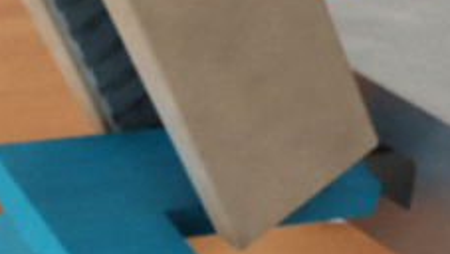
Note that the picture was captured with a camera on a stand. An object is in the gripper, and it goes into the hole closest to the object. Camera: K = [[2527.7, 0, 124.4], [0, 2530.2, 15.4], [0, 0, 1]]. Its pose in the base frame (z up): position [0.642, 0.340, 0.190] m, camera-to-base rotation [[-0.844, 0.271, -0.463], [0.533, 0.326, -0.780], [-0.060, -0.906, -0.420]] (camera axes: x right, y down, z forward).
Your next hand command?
Twist the object 14 deg counterclockwise, as seen from its back end. Then push it straight in.
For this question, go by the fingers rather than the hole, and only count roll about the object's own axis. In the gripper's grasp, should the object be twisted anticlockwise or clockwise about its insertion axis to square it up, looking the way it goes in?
Anticlockwise
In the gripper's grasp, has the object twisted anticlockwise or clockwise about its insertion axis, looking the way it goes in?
Clockwise
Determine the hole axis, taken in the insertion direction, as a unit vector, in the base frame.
[-0.98, 0.00, -0.21]
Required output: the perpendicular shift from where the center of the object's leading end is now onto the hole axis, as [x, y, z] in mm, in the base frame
[0.0, 0.2, -0.2]
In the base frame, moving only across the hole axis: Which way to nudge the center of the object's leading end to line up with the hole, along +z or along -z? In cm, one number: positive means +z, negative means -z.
-0.02
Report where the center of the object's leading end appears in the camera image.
x=343, y=163
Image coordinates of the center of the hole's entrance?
x=370, y=162
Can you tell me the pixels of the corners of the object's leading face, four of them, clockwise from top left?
x=316, y=111, x=382, y=184, x=371, y=216, x=306, y=142
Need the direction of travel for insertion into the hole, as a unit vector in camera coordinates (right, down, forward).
[0.84, -0.07, 0.54]
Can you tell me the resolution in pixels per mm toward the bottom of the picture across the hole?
8.5
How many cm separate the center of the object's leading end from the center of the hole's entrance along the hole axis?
0.39 cm
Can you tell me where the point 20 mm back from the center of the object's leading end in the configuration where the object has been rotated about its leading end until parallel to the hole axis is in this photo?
x=204, y=181
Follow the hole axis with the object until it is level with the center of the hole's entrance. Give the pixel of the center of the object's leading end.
x=369, y=159
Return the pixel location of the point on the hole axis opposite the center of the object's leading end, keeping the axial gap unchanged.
x=344, y=165
